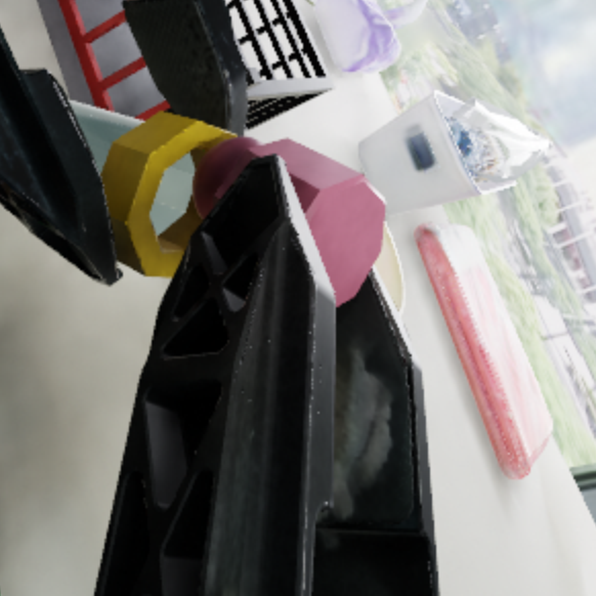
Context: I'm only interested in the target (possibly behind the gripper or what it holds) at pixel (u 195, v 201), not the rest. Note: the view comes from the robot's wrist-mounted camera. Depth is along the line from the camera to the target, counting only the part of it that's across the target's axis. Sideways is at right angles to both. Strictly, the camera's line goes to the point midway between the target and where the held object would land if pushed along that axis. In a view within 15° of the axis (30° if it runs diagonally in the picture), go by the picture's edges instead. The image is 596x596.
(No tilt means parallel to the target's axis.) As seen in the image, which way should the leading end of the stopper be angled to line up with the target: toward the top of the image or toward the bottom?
bottom
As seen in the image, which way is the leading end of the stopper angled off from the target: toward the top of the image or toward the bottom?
top
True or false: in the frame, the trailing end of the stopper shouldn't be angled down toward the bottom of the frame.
True
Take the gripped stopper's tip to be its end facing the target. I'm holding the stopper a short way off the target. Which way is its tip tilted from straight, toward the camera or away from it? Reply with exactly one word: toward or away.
away
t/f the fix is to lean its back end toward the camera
false
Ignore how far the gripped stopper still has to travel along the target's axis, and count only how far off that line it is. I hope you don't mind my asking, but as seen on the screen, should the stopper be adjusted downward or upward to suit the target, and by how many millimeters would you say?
Downward, 7.6 mm
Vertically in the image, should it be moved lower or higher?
Lower
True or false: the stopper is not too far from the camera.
False
